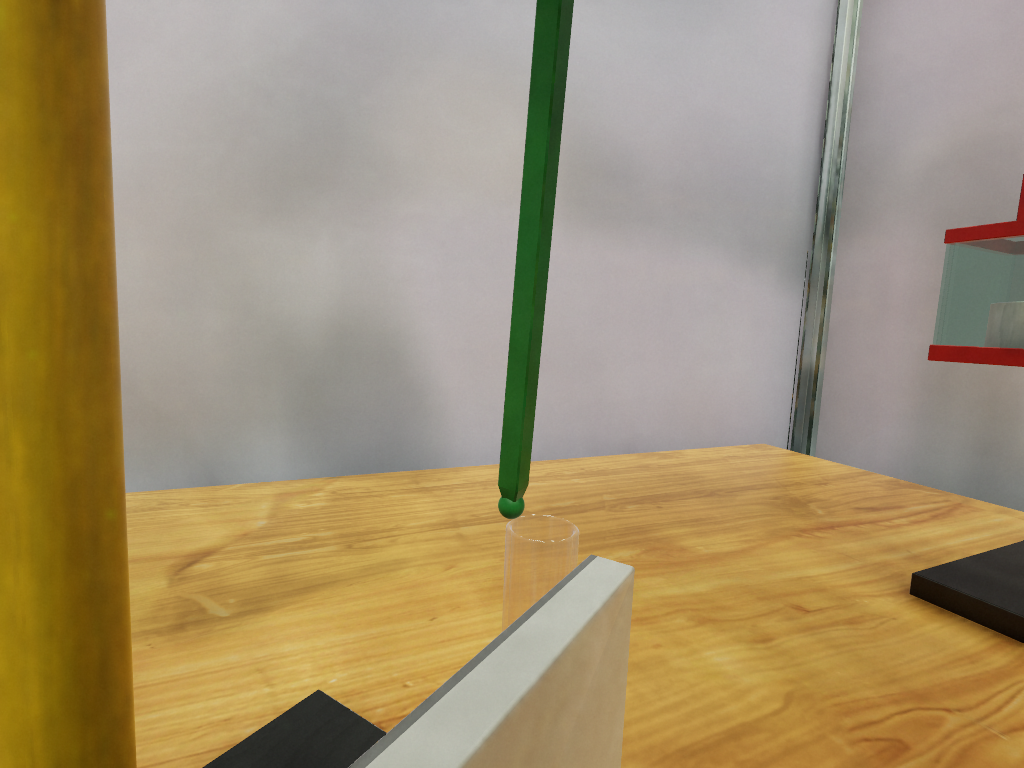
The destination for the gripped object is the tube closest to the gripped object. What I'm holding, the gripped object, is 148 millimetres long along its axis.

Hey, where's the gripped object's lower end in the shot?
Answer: [510, 517]

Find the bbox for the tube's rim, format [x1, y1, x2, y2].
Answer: [511, 515, 573, 539]

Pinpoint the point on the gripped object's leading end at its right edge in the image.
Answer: [522, 518]

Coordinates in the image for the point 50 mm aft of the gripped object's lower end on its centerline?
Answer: [536, 212]

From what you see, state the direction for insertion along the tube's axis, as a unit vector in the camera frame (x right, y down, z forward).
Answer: [-0.04, 0.99, 0.11]

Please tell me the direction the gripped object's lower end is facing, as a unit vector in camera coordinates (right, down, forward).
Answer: [-0.08, 0.97, 0.21]

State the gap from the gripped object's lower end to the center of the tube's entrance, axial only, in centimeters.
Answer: 0.15 cm

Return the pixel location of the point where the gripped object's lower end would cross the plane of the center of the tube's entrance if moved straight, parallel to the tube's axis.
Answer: [509, 526]

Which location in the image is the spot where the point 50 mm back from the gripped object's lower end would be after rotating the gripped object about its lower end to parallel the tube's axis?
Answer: [523, 217]

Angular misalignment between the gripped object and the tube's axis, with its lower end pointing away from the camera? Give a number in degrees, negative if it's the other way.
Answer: 6

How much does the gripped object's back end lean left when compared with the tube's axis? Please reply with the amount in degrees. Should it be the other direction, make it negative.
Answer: -3

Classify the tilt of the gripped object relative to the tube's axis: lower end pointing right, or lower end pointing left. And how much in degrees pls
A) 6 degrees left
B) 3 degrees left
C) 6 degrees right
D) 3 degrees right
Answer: B

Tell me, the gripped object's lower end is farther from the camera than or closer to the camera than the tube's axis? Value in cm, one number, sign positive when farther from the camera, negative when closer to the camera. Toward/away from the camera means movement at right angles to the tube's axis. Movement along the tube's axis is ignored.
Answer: -0.04
